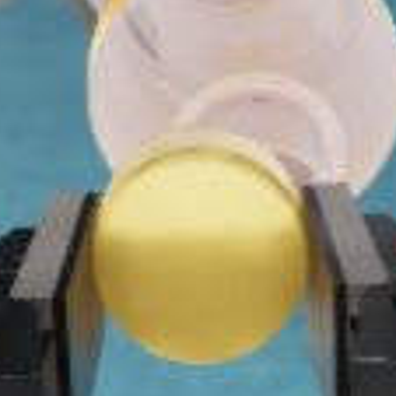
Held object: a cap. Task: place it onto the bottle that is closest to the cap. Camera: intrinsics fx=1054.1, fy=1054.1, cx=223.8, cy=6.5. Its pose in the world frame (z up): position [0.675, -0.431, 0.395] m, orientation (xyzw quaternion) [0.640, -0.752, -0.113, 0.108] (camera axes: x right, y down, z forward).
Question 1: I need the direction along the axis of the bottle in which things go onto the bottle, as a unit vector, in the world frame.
[0.00, 0.00, -1.00]
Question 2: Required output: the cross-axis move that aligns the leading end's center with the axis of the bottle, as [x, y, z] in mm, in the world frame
[-3.9, -9.3, 0.0]
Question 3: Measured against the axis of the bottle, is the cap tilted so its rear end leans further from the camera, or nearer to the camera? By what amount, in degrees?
16.1° nearer
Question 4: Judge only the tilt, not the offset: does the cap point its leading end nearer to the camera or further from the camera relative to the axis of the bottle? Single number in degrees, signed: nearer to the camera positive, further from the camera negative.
-16.1
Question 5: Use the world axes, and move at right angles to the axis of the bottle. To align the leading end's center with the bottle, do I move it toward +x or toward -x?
-x
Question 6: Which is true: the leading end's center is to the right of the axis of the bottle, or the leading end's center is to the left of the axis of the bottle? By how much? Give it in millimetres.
9.6 mm left
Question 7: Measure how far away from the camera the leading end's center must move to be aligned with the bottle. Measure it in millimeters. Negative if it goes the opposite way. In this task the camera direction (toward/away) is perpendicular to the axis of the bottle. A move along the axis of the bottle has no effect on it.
2.8
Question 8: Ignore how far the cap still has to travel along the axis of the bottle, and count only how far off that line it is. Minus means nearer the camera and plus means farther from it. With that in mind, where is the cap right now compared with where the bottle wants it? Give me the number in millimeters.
-2.8 mm
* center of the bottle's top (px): (261, 213)
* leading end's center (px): (200, 223)
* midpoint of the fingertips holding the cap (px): (202, 268)
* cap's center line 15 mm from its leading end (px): (201, 248)
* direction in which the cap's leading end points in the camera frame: [-0.03, -0.03, 1.00]
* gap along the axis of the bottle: 7.3 mm
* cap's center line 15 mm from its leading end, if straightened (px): (200, 277)
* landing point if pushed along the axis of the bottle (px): (201, 200)
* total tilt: 16.2°
